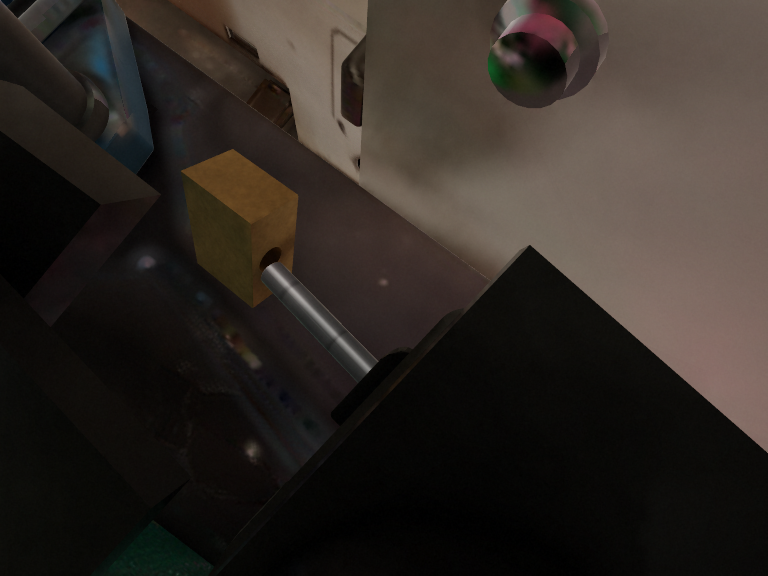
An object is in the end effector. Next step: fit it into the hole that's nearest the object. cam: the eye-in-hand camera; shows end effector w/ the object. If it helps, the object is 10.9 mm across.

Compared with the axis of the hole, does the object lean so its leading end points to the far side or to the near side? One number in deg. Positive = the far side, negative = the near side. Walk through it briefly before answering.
Leading end at (270, 271)
50 mm back along its center line: (353, 357)
If it were straight, that would be at (364, 344)
The difference has a component of 0.0 px to the far side
At about 0.49 px/mm, that's 0.0 / 0.49 = 0.0 mm
Its tail end leans asin(0.0 / 50) = 0° that way
=> 0
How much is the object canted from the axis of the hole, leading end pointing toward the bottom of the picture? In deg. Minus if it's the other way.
-7
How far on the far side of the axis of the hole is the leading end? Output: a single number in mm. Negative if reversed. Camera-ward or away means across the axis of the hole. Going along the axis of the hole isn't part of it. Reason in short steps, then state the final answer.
Leading end at (270, 271), hole at (270, 259)
Gap along the axis ≈ 2.7 mm
Pushed straight in, it lands at (265, 267)
Its miss has a component of 1.4 px to the far side
Scale that way ≈ 1.16 px/mm
Offset = 1.4 / 1.16 = 1.2 mm
=> +1.2
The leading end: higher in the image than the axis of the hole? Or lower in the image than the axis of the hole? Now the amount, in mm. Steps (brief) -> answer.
Leading end at (270, 271), hole at (270, 259)
Gap along the axis ≈ 2.7 mm
Pushed straight in, it lands at (265, 267)
Its miss has a component of 9.2 px toward the bottom of the picture
Scale that way ≈ 2.44 px/mm
Offset = 9.2 / 2.44 = 3.8 mm
=> 3.8 mm lower
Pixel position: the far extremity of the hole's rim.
(276, 263)
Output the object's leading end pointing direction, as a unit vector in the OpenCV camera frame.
[-0.70, -0.67, 0.24]
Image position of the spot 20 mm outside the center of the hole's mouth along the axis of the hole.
(306, 287)
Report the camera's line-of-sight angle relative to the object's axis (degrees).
63
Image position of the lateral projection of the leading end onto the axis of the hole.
(275, 263)
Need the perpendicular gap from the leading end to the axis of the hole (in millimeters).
4.0
